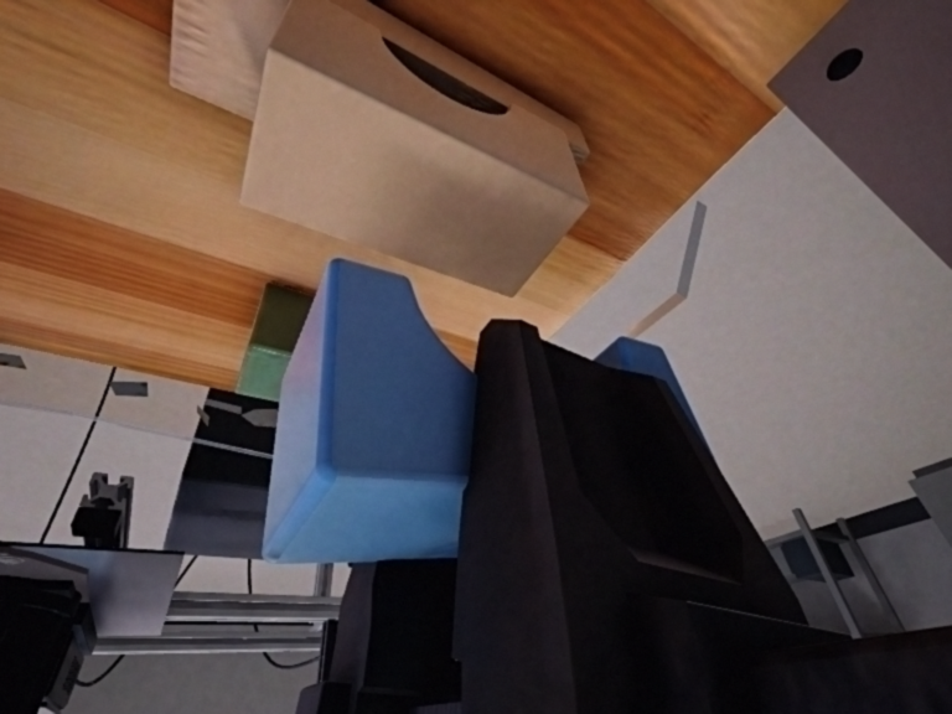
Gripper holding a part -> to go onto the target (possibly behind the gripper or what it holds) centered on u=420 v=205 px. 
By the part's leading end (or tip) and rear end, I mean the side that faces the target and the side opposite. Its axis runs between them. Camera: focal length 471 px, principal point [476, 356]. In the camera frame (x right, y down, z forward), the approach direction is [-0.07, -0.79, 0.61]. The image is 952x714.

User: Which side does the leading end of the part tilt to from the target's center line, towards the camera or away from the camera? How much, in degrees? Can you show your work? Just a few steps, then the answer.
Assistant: If it were straight, the part would be seen about 53° from end-on
It's seen about 56° from end-on
Its rear end leans 56 - 53 = 3° away from the camera, so its leading end points towards the camera
Answer: 3° towards

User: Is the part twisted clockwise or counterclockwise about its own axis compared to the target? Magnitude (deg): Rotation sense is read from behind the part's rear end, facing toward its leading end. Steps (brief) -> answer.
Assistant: Across its leading end, its midline runs from [302, 322] to [610, 385]
Matched to the target, that would run from [302, 323] to [610, 385]
So it's rolled about 0°
Answer: 0°

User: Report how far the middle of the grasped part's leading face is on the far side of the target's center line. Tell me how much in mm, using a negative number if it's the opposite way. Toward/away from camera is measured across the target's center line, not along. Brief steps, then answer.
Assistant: Leading end at [483, 359], target at [420, 205]
Gap along the axis ≈ 29.8 mm
Pushed straight on, it lands at [471, 248]
Its miss has a component of 45.0 px away from the camera
Scale that way ≈ 4.09 px/mm
Offset = 45.0 / 4.09 = 11.0 mm
Answer: 11.0

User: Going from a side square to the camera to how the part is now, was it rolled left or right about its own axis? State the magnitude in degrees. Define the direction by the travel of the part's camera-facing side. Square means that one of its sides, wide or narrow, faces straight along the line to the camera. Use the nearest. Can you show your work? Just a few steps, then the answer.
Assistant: Across its leading end, its midline runs from [302, 322] to [610, 385]
Square to the camera, that would run from [312, 392] to [655, 327]
So it's rolled about 36° right
Answer: 36° right

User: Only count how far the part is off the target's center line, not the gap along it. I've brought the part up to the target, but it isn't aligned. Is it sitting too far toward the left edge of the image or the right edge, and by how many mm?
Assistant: The right edge, 9.7 mm

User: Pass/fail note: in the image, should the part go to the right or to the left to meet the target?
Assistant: To the left

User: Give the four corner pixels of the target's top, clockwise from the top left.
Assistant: [263, 43], [594, 204], [513, 301], [235, 206]

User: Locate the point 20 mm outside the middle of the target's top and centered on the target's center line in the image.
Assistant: [420, 276]

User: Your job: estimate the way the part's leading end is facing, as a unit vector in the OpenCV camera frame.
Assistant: [-0.15, -0.81, 0.57]

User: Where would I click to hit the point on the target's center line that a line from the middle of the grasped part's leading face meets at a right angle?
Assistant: [421, 320]
